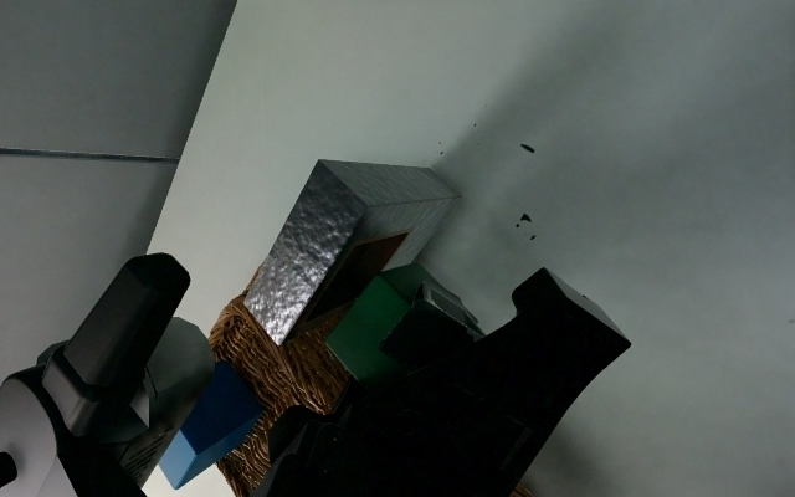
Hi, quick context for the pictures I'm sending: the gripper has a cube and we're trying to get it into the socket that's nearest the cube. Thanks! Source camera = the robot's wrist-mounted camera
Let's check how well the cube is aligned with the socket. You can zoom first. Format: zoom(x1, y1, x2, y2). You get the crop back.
zoom(260, 170, 460, 370)
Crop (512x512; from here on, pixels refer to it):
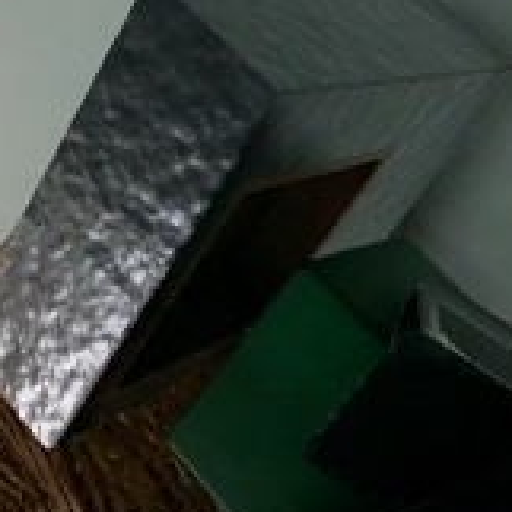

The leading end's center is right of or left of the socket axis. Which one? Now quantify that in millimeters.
3.8 mm left

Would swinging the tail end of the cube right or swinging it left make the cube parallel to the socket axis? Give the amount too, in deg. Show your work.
Leading end at (289, 327)
10 mm back along its center line: (322, 360)
If it were straight, that would be at (322, 360)
The difference has a component of 0.2 px left
At about 4.83 px/mm, that's 0.2 / 4.83 = 0.0 mm
Its tail end leans asin(0.0 / 10) = 0° that way
Answer: 0°

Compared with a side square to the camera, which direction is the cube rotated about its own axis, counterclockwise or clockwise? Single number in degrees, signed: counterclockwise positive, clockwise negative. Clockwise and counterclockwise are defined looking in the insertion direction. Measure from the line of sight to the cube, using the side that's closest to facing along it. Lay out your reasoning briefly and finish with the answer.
Across its leading end, its midline runs from (226, 404) to (358, 242)
Square to the camera, that would run from (204, 410) to (372, 246)
So it's rolled about 28° counterclockwise
Answer: +28

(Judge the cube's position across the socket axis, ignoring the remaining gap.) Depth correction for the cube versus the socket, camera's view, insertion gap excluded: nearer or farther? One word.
nearer

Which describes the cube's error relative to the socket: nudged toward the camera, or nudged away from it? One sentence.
It's nudged away from the camera.

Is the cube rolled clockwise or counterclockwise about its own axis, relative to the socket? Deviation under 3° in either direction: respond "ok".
Clockwise

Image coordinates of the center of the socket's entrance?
(257, 267)

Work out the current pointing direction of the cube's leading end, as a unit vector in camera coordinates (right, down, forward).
[-0.69, -0.67, 0.26]

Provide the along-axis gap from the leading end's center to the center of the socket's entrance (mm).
11.3

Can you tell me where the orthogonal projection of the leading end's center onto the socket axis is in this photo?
(294, 305)

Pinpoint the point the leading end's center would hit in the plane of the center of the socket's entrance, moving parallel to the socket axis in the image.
(254, 290)
